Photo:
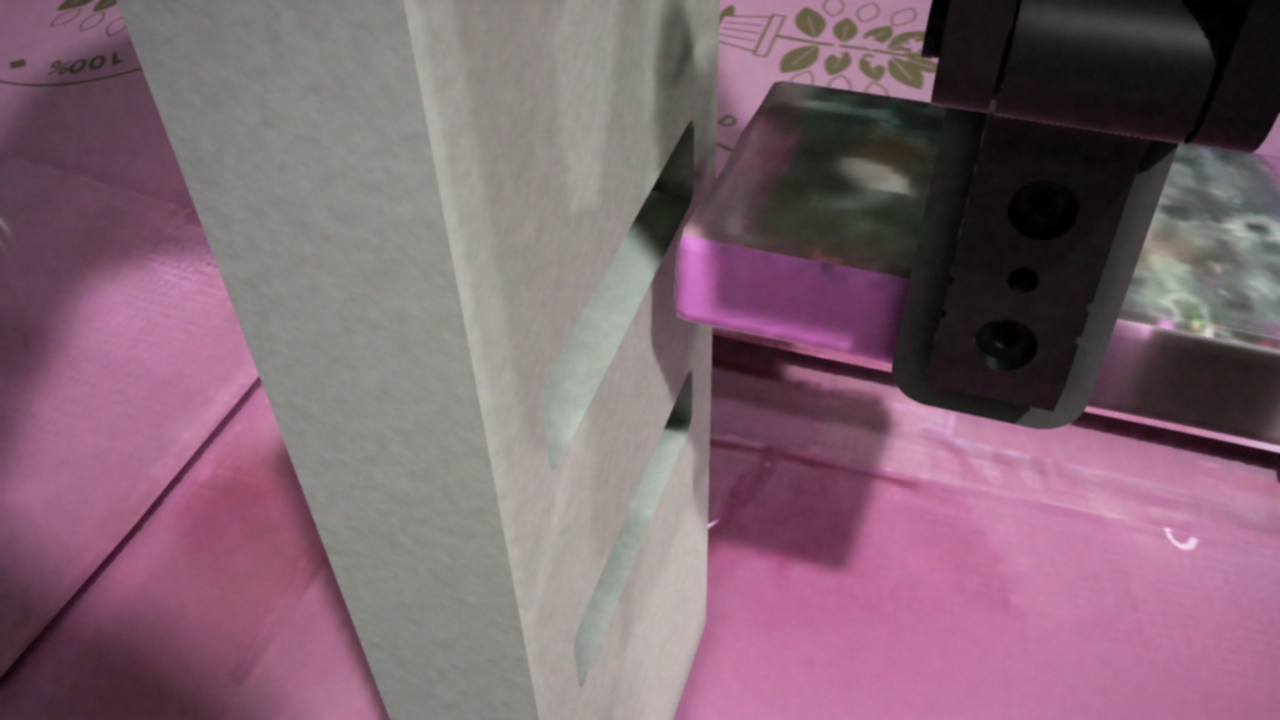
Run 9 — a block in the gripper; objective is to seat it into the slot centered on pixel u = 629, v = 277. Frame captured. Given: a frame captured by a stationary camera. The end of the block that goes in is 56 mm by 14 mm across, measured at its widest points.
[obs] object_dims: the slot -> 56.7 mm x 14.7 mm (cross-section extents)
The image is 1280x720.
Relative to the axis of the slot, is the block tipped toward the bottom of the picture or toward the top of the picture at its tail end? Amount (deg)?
1 deg down
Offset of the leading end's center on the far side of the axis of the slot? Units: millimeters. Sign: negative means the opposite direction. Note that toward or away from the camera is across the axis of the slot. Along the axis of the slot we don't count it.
+26.3
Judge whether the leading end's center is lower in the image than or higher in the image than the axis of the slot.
Higher
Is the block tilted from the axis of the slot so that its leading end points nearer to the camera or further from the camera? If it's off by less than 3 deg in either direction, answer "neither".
neither
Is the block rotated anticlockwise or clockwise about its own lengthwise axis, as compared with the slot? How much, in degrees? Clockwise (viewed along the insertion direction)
9 deg clockwise
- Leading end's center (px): (724, 185)
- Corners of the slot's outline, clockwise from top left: (694, 112), (693, 198), (551, 479), (539, 390)
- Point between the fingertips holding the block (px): (1001, 252)
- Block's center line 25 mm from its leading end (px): (894, 216)
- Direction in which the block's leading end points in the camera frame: [-0.95, -0.21, 0.23]
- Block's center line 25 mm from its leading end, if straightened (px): (894, 214)
